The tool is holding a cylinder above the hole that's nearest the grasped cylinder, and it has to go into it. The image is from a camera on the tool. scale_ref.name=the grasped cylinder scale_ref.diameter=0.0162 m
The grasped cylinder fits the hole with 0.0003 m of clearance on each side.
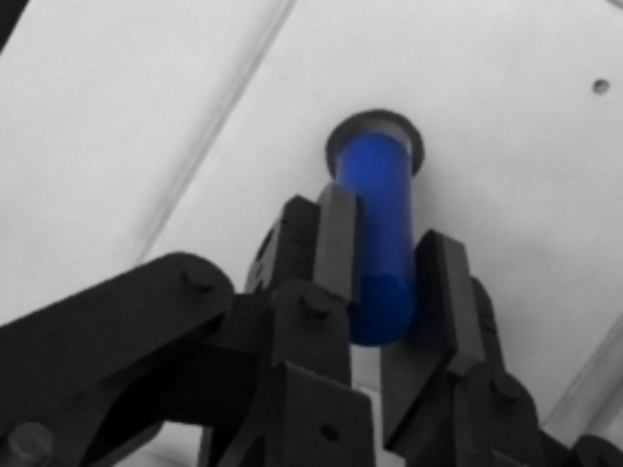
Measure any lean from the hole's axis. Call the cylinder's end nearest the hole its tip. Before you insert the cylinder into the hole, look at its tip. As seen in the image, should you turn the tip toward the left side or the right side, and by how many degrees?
The left side, 7 degrees
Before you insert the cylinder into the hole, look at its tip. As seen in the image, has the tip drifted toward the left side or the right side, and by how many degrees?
The right side, 7 degrees
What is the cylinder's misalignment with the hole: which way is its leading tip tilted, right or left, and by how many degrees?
Right, 7 degrees
